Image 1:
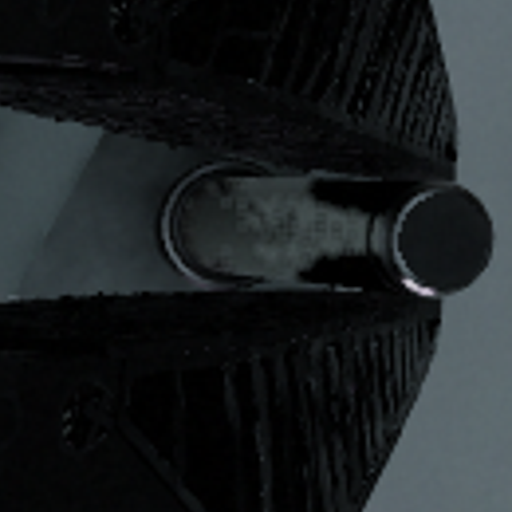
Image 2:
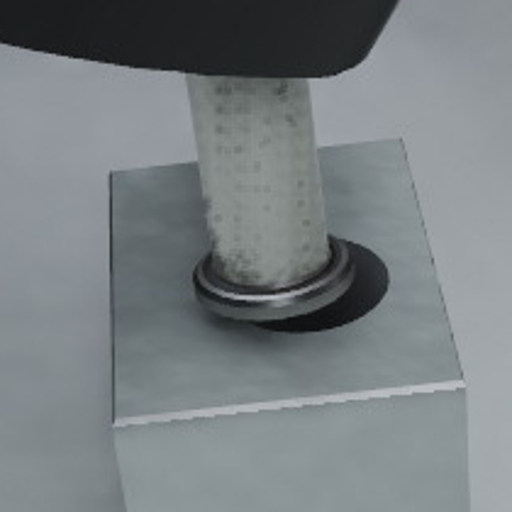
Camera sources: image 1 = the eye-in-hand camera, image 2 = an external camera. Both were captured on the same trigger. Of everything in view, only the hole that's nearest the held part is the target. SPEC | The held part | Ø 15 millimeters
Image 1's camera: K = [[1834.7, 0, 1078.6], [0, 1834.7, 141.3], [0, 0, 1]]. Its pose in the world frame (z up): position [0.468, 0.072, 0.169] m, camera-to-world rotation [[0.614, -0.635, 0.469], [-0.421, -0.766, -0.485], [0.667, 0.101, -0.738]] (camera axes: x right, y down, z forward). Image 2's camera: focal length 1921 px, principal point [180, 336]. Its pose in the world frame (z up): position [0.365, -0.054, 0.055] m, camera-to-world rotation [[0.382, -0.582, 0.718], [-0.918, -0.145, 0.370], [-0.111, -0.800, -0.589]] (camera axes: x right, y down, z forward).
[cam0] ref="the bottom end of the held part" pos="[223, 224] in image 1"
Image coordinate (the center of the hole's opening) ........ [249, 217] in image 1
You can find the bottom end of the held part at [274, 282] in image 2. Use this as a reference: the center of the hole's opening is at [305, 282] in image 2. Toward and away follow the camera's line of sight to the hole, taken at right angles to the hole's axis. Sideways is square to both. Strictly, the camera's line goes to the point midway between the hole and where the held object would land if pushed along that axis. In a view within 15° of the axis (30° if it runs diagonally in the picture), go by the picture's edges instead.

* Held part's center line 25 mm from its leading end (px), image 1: [307, 230]
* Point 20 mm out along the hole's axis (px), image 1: [312, 241]
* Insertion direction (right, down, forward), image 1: [-0.67, -0.10, 0.74]
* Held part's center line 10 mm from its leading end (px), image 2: [261, 186]
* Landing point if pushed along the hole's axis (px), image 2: [276, 298]
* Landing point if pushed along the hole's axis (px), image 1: [218, 222]
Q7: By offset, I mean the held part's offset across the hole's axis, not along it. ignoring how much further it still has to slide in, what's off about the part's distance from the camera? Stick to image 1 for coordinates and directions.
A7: it's too close
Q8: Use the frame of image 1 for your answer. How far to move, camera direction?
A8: 2.9 mm away from the camera.
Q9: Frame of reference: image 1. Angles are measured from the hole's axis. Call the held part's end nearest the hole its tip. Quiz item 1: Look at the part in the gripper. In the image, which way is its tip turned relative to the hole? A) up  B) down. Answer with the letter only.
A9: B
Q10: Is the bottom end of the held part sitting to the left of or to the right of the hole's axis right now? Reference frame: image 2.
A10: Left
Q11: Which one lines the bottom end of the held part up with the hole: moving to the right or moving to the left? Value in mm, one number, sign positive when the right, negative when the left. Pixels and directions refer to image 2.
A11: 2.8
